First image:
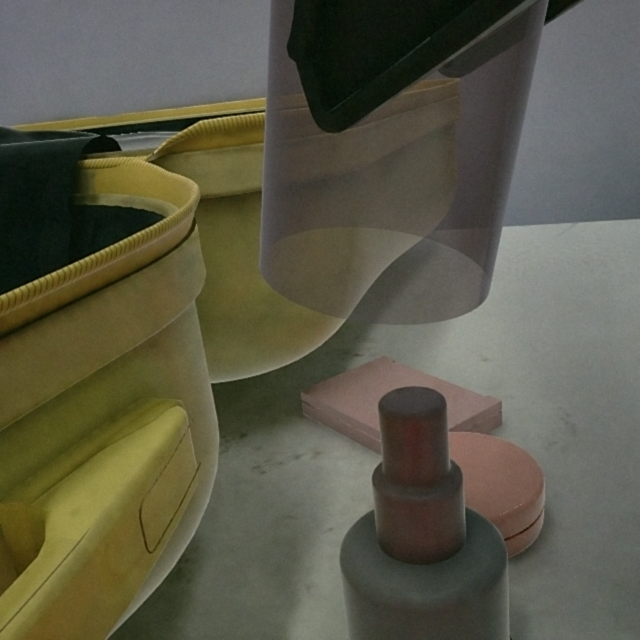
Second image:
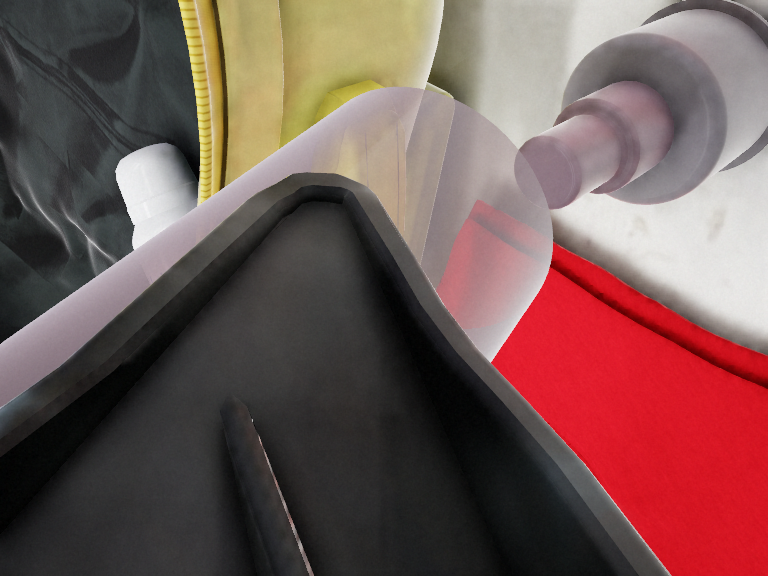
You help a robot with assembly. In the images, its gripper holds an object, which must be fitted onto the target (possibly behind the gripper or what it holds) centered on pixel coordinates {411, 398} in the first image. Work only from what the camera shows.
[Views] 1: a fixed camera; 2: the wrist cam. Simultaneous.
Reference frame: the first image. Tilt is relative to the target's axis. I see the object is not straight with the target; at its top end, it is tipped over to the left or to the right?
It is tipped to the right.
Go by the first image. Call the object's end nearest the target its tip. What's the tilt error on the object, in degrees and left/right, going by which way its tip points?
11° left
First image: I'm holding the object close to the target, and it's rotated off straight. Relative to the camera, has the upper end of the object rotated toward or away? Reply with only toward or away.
toward
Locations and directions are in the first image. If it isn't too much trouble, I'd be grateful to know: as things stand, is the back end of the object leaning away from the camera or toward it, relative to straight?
Toward
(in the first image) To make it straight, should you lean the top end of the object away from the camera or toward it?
away
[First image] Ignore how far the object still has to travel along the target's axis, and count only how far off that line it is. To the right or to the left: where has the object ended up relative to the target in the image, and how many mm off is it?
To the left, 6.2 mm
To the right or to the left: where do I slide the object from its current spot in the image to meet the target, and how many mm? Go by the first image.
To the right, 6.2 mm
